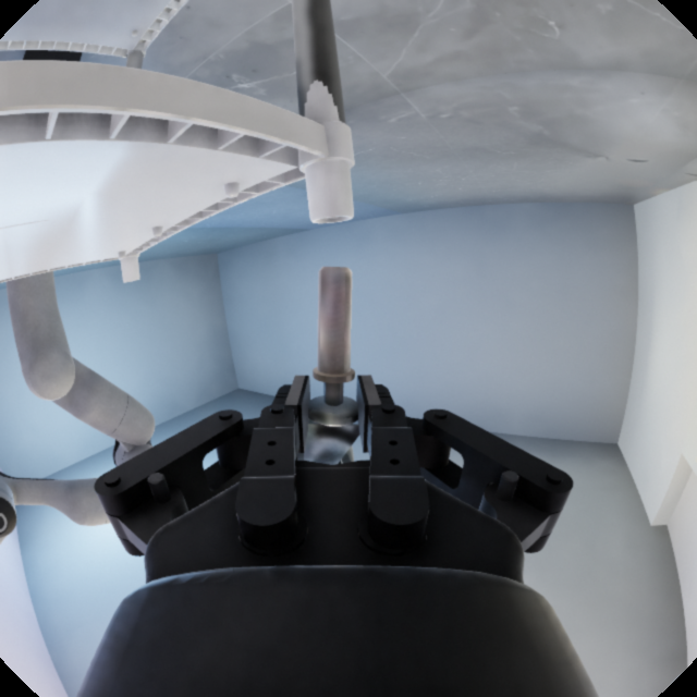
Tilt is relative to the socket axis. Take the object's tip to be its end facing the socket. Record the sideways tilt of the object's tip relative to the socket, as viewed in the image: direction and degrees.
Right, 8°
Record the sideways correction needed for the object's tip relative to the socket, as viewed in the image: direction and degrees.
Left, 8°
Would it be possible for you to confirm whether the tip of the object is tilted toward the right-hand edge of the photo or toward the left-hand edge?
It is tilted toward the right-hand edge.
